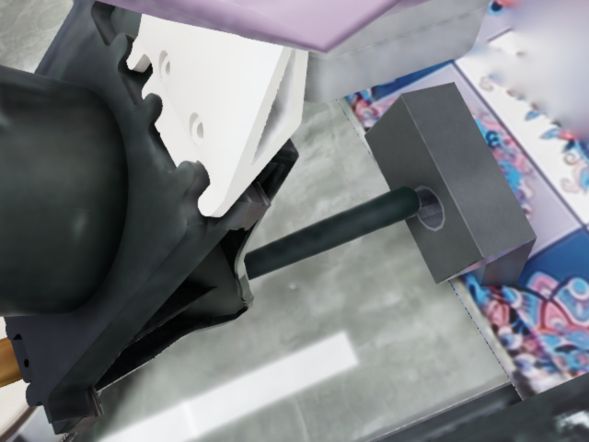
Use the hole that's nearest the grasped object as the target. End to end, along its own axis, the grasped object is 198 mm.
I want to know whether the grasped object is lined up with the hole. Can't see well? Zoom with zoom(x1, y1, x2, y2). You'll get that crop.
zoom(310, 110, 470, 270)
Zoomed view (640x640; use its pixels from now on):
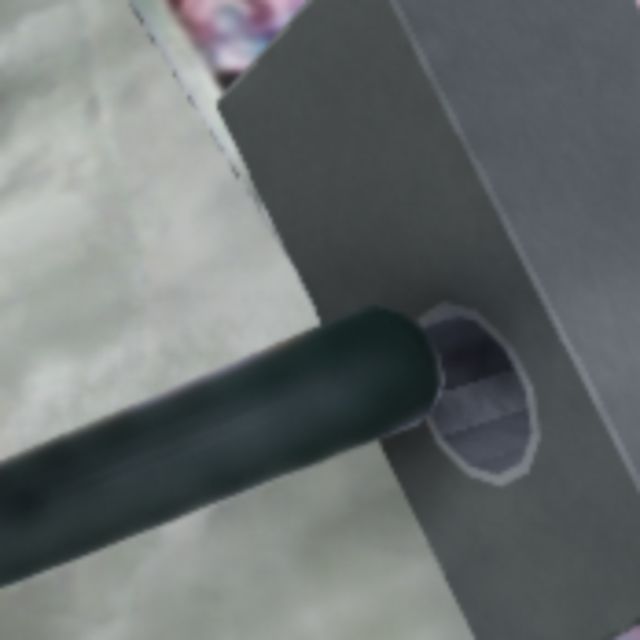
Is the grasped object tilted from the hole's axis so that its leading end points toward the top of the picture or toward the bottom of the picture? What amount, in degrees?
up, 4°
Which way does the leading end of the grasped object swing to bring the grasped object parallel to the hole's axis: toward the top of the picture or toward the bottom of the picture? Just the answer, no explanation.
down
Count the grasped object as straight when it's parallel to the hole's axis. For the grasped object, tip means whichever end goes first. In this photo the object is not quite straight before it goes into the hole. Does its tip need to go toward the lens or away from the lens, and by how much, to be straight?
Away from the lens, 7°
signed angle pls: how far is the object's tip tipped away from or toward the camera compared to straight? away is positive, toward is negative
-7°
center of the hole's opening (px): (472, 394)
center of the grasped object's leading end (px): (421, 352)
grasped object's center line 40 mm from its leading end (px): (86, 488)
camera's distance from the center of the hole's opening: 27.7 cm
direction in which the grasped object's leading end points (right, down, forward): [0.88, -0.34, 0.34]
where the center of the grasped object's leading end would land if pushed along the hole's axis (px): (435, 347)
